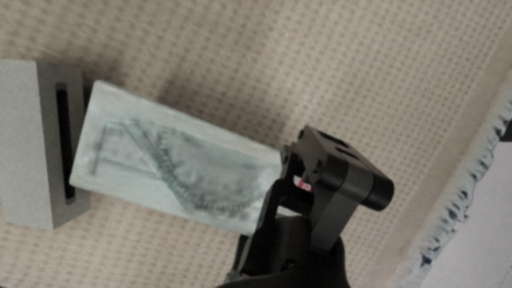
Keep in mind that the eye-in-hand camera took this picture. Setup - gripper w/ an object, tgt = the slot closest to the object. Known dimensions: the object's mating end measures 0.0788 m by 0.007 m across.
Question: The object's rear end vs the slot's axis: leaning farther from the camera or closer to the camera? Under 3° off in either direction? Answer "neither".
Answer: Farther
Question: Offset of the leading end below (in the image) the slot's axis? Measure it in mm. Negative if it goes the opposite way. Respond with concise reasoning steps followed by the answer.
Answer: Leading end at [82, 134], slot at [66, 146]
Gap along the axis ≈ 19.7 mm
Pushed straight in, it lands at [56, 131]
Its miss has a component of 14.1 px up in the image
Scale that way ≈ 1.44 px/mm
Offset = 14.1 / 1.44 = 9.8 mm
So: -9.8
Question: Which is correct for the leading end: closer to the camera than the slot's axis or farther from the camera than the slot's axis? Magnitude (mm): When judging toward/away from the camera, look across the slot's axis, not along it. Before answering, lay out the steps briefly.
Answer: Leading end at [82, 134], slot at [66, 146]
Gap along the axis ≈ 19.7 mm
Pushed straight in, it lands at [56, 131]
Its miss has a component of 12.1 px closer to the camera
Scale that way ≈ 1.35 px/mm
Offset = 12.1 / 1.35 = 9.0 mm
So: Closer, 9.0 mm
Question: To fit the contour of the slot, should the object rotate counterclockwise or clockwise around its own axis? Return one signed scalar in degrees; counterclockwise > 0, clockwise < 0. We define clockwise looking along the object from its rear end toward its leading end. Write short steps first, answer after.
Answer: Across its leading end, its midline runs from [69, 182] to [96, 79]
Matched to the slot, that would run from [67, 184] to [98, 78]
So it's rolled about 4° counterclockwise
So: -4
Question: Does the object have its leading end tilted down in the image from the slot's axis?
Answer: No
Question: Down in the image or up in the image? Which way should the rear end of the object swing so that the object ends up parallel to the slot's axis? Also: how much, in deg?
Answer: Up, 13°
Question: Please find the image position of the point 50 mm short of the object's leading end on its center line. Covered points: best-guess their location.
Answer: [156, 159]
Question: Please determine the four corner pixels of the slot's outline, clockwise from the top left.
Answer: [55, 89], [66, 89], [75, 196], [65, 200]
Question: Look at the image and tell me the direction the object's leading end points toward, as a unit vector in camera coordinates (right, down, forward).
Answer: [-0.91, -0.36, -0.22]
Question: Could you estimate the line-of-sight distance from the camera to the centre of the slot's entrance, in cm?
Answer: 21.9 cm
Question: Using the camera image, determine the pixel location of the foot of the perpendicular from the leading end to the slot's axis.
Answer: [90, 149]
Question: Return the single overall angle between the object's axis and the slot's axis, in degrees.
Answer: 26°
